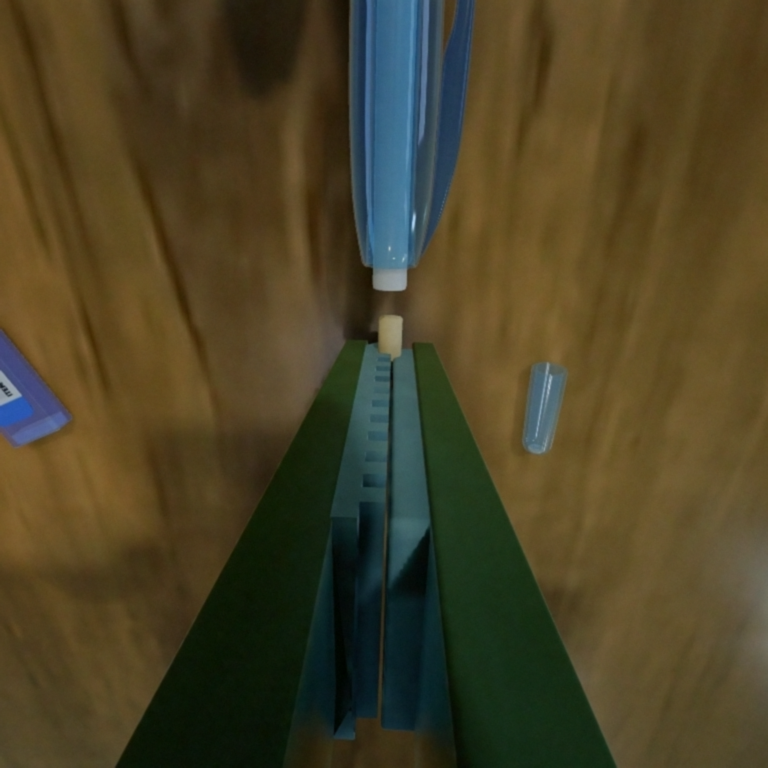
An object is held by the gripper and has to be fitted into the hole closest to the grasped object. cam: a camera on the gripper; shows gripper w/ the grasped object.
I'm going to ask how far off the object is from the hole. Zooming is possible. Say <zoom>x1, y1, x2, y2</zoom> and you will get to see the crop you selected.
<zoom>300, 260, 440, 400</zoom>
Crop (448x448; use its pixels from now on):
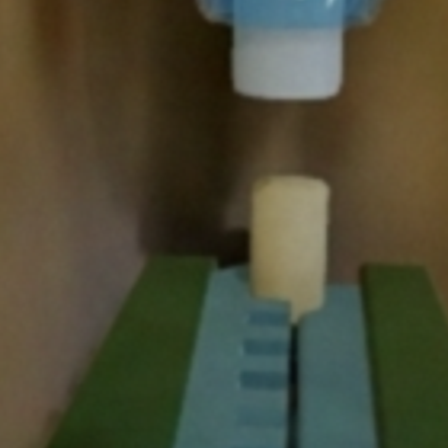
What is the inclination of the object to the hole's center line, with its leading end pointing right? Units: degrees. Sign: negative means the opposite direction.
1
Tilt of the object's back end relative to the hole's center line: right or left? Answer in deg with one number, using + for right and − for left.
-1
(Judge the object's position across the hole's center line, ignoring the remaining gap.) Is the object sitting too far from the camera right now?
Yes
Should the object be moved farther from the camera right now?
No
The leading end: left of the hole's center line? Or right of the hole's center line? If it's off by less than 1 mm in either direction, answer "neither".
neither
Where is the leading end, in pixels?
[290, 180]
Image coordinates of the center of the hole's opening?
[286, 90]
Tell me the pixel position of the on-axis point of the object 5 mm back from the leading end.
[286, 285]
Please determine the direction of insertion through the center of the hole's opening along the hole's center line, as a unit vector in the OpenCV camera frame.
[0.02, -0.94, -0.35]
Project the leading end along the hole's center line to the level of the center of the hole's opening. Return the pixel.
[293, 56]
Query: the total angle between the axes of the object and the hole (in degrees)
6 degrees
